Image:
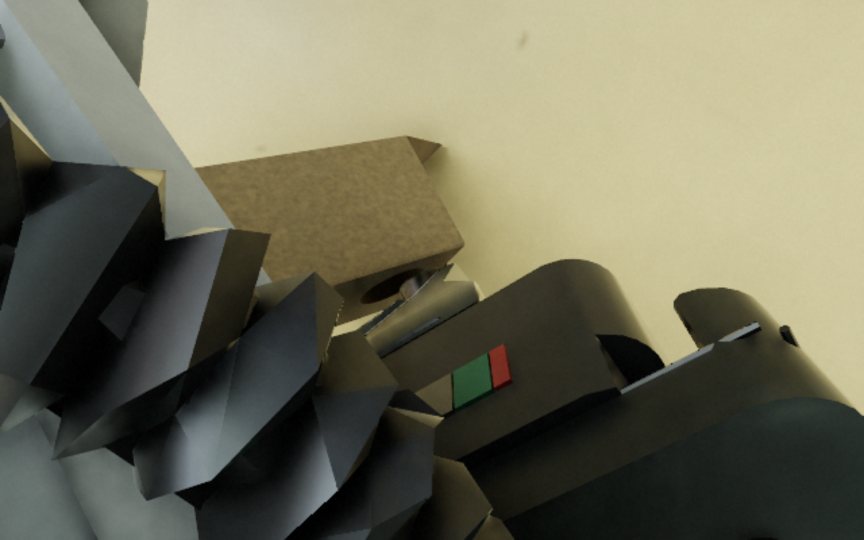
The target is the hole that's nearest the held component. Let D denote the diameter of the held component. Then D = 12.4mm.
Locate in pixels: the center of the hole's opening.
(392, 286)
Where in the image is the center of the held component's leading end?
(420, 279)
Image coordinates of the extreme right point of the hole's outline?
(424, 270)
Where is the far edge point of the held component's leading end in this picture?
(423, 285)
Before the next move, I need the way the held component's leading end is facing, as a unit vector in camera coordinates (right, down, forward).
[-0.44, -0.85, 0.27]
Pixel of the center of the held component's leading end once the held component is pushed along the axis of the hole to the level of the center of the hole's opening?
(419, 276)
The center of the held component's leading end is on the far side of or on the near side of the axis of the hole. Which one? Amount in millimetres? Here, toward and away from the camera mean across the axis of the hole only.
3 mm to the far side
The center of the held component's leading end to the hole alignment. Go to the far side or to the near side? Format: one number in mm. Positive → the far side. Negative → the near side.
-3
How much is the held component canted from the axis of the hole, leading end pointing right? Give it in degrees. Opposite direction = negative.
+1
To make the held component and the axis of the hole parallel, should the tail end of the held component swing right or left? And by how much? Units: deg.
1 degree right
